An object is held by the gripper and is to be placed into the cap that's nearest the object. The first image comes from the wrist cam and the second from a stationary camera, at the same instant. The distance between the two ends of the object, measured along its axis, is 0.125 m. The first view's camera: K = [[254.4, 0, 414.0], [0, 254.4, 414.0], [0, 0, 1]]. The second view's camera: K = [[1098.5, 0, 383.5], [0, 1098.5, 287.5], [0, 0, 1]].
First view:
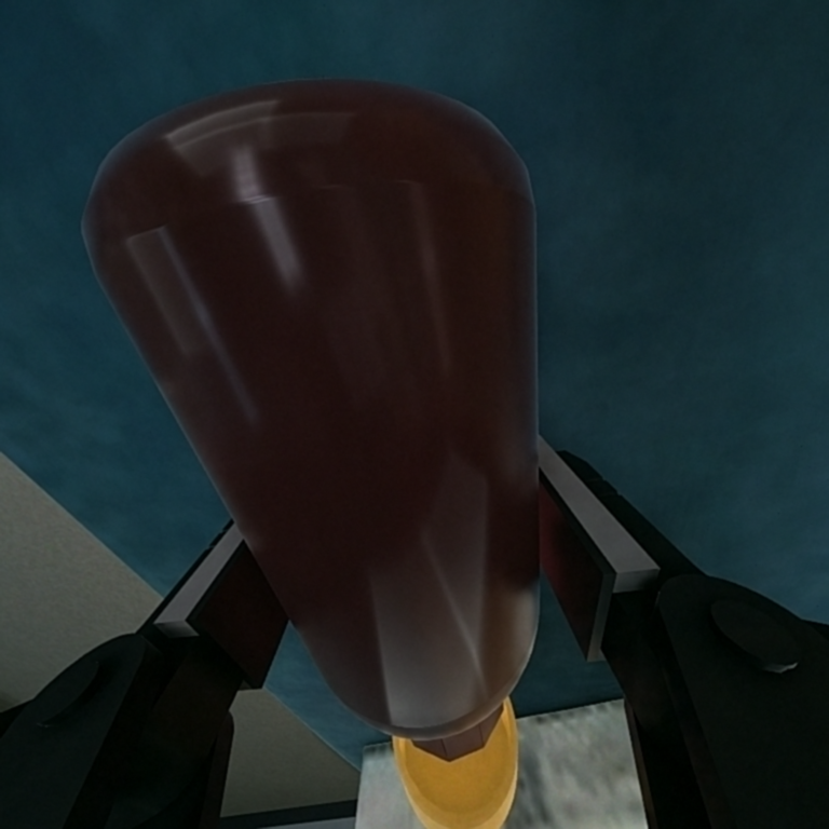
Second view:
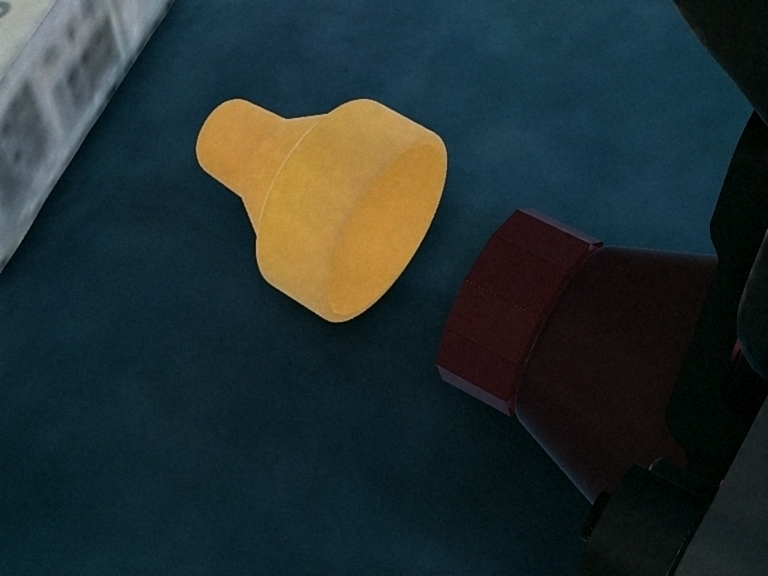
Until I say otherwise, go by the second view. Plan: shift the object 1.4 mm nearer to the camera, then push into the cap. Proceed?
No. Tilt the object's rear end 3° toward the bottom of the picture, pivoting on its leading end. Then make that move, and guide it straight in.
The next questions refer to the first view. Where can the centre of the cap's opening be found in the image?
[452, 714]
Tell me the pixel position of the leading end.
[445, 668]
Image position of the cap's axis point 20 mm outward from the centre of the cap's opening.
[447, 682]
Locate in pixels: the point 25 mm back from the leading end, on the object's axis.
[433, 620]
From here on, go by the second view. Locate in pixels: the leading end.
[487, 293]
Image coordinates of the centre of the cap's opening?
[387, 231]
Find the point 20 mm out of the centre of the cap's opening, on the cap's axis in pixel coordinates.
[470, 279]
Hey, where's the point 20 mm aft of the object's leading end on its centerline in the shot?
[579, 341]
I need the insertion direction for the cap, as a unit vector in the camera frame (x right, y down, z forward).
[-0.80, -0.49, 0.34]
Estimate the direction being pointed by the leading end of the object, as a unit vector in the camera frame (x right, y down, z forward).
[-0.83, -0.44, 0.34]
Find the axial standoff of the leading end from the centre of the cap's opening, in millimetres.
24.0 mm
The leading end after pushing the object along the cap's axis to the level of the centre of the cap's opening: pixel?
[387, 235]
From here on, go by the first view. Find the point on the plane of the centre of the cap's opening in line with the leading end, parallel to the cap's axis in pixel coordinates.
[451, 708]
